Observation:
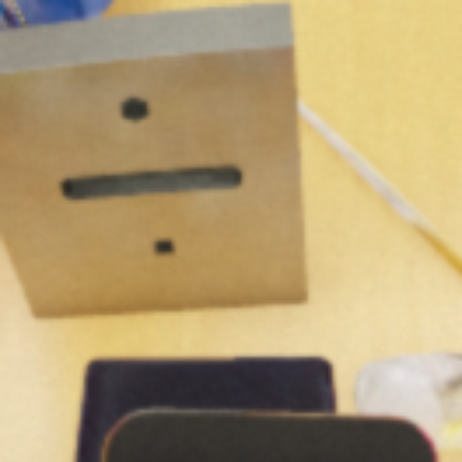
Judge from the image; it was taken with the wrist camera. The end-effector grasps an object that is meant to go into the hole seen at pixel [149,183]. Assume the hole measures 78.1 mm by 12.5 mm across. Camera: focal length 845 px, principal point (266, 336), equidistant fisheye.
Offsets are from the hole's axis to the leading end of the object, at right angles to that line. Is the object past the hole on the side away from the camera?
No
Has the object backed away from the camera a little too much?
No
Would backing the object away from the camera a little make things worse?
No
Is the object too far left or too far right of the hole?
right
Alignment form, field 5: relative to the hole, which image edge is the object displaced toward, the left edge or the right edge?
Right edge
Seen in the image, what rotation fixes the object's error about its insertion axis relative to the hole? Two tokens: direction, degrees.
anticlockwise 5.5
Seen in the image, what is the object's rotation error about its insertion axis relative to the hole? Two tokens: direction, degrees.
clockwise 5.5
